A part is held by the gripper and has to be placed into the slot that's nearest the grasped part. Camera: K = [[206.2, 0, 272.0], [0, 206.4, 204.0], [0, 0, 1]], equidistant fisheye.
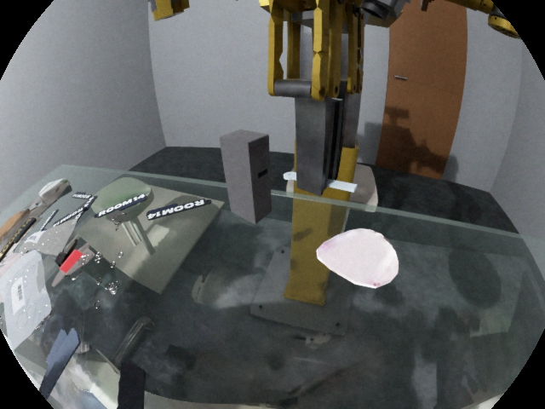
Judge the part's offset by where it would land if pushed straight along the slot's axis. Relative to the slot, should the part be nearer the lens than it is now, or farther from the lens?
Farther
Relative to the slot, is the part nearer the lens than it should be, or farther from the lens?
Nearer
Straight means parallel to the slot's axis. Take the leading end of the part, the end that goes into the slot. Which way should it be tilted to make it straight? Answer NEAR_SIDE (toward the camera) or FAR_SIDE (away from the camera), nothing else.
NEAR_SIDE
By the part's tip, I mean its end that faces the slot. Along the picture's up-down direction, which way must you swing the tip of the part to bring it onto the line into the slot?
Upward
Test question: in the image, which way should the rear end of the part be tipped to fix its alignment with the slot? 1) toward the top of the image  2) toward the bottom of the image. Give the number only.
2
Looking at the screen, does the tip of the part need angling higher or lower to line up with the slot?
Higher
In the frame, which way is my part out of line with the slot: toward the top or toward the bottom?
top
